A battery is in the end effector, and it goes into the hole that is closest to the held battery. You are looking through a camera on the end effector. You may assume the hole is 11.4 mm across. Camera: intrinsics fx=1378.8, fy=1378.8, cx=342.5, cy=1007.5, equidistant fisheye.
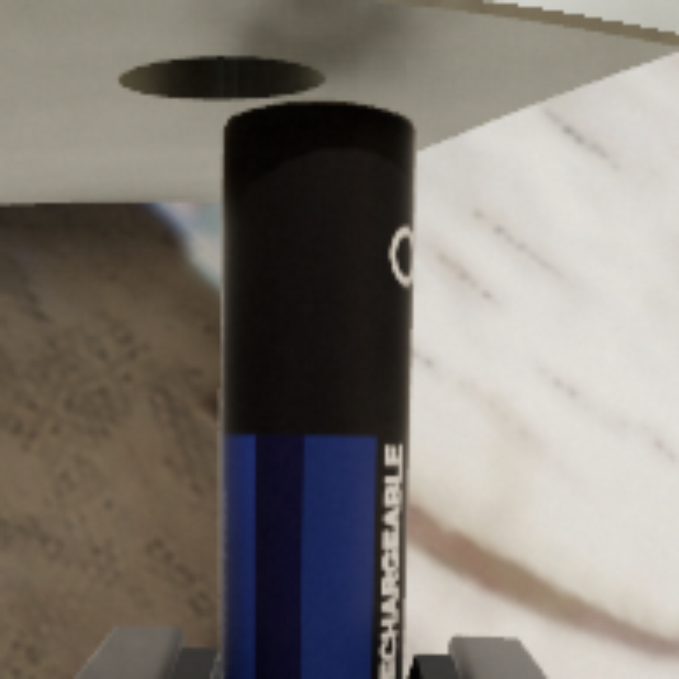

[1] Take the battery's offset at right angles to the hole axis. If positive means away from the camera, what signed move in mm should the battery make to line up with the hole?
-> +3 mm

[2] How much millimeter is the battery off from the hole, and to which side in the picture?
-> 5 mm to the right

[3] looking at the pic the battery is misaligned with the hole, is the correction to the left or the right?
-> to the left
